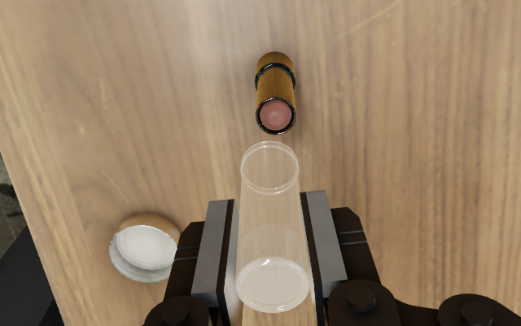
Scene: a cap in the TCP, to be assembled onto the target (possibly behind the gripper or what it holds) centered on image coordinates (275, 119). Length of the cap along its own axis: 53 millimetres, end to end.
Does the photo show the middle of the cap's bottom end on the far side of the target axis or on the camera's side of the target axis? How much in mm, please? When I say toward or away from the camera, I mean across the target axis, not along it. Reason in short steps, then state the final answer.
Leading end at [269, 165], target at [275, 119]
Gap along the axis ≈ 27.5 mm
Pushed straight on, it lands at [269, 130]
Its miss has a component of 11.1 px away from the camera
Scale that way ≈ 2.55 px/mm
Offset = 11.1 / 2.55 = 4.4 mm
Answer: 4.4 mm to the far side

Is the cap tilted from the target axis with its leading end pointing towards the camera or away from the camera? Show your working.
If it were straight, the cap would be seen about 27° from end-on
It's seen about 32° from end-on
Its rear end leans 32 - 27 = 5° away from the camera, so its leading end points towards the camera
Answer: Towards
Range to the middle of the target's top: 18.2 cm
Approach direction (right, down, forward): [0.02, -0.46, 0.89]
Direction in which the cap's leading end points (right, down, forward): [0.00, -0.52, 0.85]
